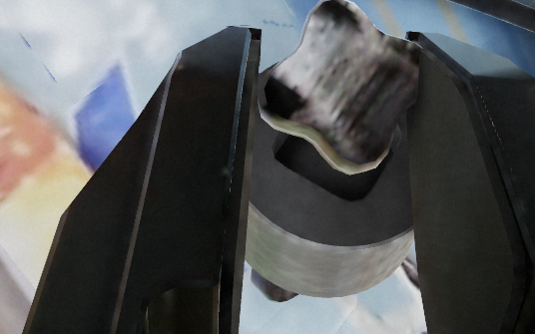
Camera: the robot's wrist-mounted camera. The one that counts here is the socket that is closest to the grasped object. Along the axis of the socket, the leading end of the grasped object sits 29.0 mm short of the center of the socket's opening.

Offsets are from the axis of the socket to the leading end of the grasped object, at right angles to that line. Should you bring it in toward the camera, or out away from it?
Out away from it
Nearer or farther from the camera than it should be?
nearer
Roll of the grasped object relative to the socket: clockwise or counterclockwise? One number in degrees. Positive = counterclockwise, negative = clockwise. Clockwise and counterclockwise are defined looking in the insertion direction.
-1
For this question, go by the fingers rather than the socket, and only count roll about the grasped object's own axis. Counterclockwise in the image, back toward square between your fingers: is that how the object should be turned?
Yes
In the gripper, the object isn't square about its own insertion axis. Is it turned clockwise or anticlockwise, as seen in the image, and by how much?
clockwise, 31°
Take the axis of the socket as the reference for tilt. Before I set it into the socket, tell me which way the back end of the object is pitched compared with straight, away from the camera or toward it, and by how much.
Toward the camera by 25°
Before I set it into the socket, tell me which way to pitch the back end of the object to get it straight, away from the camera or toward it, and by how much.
Away from the camera by 25°
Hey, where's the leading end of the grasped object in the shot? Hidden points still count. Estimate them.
(339, 93)
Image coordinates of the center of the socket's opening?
(337, 140)
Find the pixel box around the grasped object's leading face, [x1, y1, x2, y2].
[247, 4, 429, 186]
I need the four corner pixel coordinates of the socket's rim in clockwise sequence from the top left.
(318, 78), (408, 128), (359, 210), (263, 153)
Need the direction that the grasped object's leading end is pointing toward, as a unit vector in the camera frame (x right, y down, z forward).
[-0.03, 0.20, 0.98]
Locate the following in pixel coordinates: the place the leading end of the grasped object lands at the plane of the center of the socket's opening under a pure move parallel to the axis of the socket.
(314, 186)
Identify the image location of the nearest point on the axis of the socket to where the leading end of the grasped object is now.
(365, 43)
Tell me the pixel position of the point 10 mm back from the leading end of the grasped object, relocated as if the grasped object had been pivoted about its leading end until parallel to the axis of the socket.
(350, 51)
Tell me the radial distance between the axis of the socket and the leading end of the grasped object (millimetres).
10.1
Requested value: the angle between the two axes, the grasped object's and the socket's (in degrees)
25
